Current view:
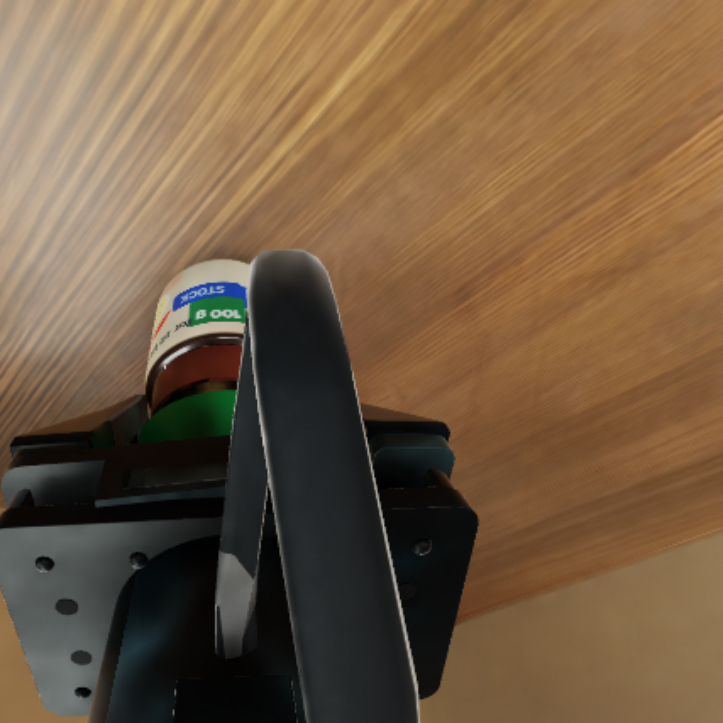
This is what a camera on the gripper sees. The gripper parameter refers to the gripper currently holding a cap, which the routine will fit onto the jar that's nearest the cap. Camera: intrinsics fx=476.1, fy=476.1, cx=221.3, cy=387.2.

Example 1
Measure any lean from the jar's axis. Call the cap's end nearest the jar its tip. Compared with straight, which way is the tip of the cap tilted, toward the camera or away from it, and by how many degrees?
Toward the camera, 3°
